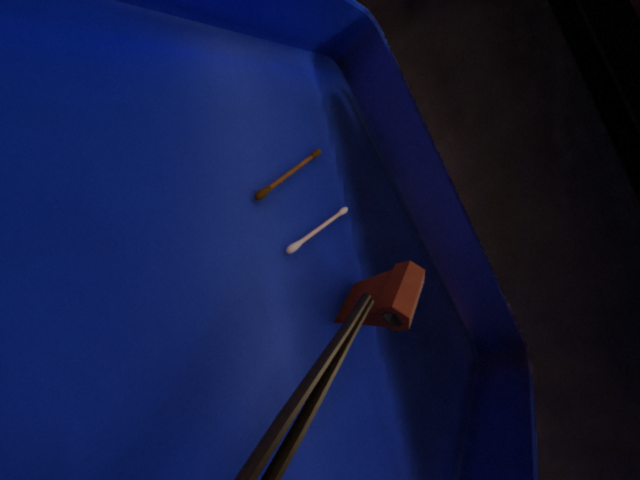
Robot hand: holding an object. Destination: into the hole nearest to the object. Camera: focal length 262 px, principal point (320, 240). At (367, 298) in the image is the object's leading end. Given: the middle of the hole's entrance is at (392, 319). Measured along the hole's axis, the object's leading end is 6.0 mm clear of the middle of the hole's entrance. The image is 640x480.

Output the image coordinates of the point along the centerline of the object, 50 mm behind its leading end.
(304, 403)

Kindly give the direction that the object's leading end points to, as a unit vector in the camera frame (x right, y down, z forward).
[0.54, -0.55, 0.64]

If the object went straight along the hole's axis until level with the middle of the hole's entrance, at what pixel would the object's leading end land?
(372, 289)

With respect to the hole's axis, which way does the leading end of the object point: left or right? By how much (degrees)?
right, 4°

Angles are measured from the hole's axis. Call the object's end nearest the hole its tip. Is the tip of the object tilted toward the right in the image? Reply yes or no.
yes

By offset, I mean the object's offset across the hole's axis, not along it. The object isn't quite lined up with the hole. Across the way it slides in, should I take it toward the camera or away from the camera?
away

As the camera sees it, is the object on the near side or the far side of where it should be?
the near side
